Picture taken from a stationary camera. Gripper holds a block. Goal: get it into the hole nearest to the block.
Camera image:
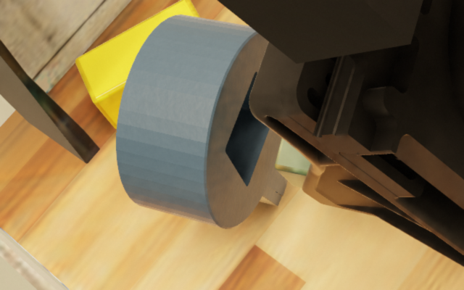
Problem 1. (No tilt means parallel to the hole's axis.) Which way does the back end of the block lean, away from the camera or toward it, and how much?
Away from the camera, 2 degrees.

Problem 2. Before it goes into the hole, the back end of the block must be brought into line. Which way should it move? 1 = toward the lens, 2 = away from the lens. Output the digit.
1

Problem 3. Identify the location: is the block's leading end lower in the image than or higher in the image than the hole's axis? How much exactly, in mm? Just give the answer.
Higher, 0.4 mm

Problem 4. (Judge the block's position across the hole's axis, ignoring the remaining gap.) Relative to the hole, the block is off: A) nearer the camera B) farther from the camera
A

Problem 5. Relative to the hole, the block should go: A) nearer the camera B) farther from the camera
B

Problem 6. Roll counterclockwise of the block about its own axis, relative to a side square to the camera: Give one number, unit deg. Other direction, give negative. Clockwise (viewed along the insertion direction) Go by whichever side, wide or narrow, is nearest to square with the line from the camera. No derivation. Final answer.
-12

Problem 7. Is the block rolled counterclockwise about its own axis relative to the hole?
Yes

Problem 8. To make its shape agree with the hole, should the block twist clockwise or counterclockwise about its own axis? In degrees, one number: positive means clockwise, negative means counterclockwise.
11

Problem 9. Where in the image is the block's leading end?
(292,138)

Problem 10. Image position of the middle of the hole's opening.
(251,130)

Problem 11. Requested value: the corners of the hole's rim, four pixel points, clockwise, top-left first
(256,69), (275,111), (247,187), (224,151)

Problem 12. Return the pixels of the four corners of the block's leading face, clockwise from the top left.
(293,87), (311,110), (291,186), (272,168)

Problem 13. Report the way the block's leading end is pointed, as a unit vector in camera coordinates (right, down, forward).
[-0.92, -0.19, 0.34]

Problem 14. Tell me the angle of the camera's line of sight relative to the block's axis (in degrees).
74°

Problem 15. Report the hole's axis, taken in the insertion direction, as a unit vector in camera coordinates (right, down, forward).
[-0.90, -0.21, 0.38]

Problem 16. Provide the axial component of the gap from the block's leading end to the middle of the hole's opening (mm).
17.0 mm

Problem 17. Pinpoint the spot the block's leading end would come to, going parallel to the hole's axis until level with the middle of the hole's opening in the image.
(250,129)

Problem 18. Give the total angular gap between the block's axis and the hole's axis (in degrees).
3°
